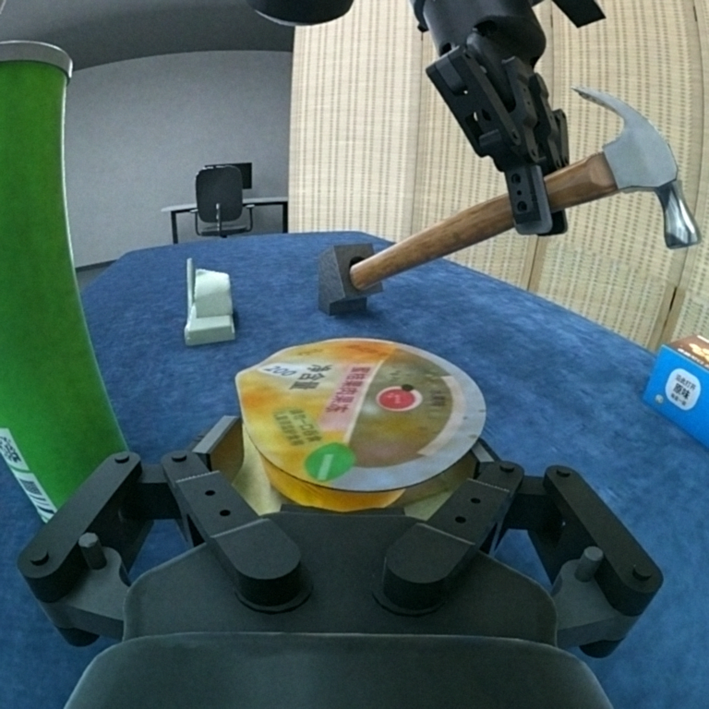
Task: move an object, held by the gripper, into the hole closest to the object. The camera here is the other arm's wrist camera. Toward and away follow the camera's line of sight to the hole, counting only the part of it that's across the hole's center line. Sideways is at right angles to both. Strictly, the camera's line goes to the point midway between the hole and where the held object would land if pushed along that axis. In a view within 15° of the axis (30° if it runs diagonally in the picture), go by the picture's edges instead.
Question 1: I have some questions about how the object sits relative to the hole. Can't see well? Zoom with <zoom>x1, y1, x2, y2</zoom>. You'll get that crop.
<zoom>330, 230, 430, 330</zoom>
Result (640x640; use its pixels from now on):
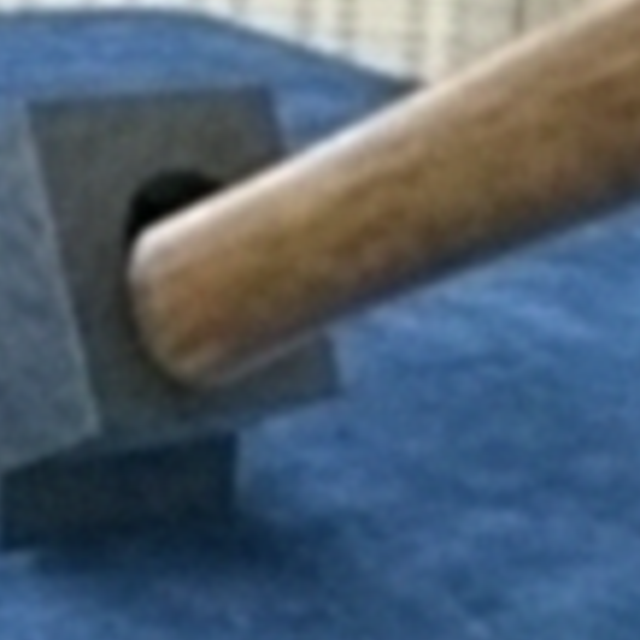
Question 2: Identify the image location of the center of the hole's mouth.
x=197, y=264
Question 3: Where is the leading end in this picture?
x=184, y=307
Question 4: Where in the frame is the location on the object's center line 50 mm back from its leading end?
x=367, y=218
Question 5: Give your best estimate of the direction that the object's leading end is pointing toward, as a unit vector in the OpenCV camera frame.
[-0.51, 0.07, 0.86]
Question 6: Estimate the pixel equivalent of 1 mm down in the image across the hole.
6.2
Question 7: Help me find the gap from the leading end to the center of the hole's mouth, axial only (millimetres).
2.9 mm
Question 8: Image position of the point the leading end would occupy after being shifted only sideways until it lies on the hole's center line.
x=206, y=259
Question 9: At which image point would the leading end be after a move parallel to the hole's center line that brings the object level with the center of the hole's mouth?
x=175, y=311
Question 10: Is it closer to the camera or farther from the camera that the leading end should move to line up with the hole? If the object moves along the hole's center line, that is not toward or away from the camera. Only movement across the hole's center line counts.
Farther
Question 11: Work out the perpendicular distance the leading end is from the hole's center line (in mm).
9.6 mm
